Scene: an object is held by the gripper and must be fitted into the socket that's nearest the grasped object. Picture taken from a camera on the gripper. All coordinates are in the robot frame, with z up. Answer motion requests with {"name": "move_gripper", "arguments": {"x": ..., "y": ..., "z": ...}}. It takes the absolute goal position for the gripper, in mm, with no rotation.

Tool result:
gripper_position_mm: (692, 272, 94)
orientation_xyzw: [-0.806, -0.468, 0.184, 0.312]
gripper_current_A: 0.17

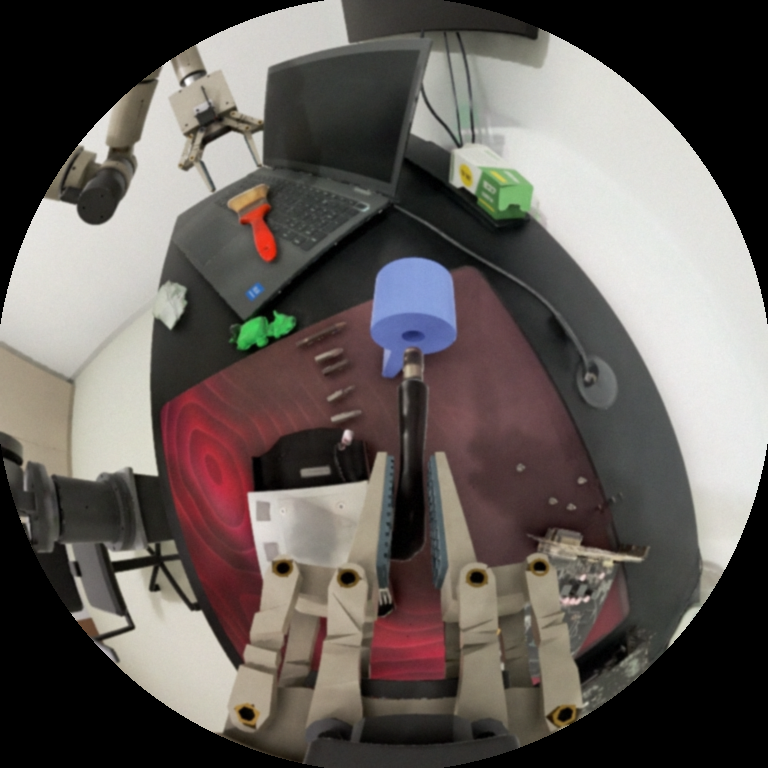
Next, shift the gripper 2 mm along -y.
{"name": "move_gripper", "arguments": {"x": 692, "y": 270, "z": 94}}
